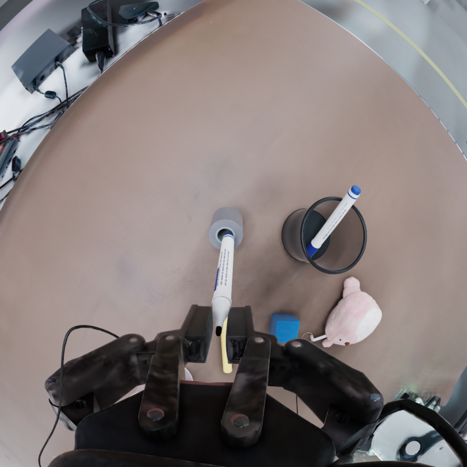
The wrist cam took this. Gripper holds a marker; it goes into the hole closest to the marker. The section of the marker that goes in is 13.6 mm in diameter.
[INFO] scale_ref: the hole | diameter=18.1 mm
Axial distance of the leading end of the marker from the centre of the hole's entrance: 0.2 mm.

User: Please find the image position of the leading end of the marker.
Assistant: (228, 237)
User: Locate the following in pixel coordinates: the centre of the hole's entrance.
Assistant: (225, 235)
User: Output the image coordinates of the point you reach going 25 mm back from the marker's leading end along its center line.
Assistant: (227, 248)
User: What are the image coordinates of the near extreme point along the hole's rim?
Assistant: (226, 228)
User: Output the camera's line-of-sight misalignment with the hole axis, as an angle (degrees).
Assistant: 28
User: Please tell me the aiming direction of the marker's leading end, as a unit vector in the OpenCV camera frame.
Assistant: [0.03, -0.45, 0.89]
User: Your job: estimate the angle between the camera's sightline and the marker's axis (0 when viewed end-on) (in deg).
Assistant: 28
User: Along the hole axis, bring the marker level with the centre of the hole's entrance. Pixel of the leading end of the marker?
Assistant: (228, 237)
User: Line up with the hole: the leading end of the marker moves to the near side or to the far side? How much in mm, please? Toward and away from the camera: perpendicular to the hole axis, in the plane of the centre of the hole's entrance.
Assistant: 1.7 mm to the near side
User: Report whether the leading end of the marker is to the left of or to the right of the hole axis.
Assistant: right
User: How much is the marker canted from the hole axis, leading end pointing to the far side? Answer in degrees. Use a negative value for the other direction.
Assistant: 0
